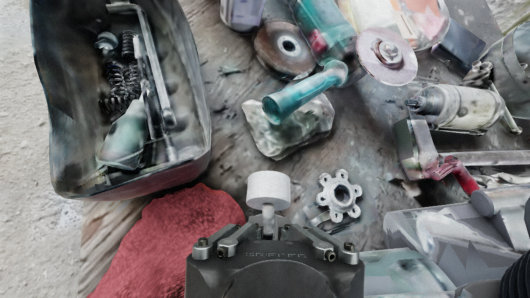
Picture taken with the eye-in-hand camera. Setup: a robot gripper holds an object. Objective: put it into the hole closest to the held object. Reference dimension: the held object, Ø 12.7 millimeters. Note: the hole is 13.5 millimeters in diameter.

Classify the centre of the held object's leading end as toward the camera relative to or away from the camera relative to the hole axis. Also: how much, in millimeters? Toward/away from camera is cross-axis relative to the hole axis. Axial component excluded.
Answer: Hard to tell from this view: probably between 8 mm toward and 7 mm away. I'd look again from closer, or from another side.
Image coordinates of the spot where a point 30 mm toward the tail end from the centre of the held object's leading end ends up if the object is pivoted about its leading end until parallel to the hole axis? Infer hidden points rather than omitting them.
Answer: [267, 234]
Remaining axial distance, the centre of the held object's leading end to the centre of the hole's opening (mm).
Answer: 1 mm
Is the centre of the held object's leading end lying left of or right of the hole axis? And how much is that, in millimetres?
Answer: 0 mm
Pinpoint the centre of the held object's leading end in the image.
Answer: [268, 204]
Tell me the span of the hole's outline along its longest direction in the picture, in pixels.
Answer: 13 px
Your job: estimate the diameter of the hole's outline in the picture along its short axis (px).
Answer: 4 px
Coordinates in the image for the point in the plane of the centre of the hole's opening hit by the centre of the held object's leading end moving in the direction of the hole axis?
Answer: [268, 203]
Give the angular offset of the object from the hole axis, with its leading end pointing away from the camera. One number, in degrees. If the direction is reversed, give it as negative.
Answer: -17
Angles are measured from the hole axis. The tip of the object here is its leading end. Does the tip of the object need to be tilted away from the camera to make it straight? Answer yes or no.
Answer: yes
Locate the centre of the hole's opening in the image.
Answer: [268, 204]
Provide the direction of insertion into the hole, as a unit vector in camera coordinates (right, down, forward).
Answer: [0.05, -0.85, 0.53]
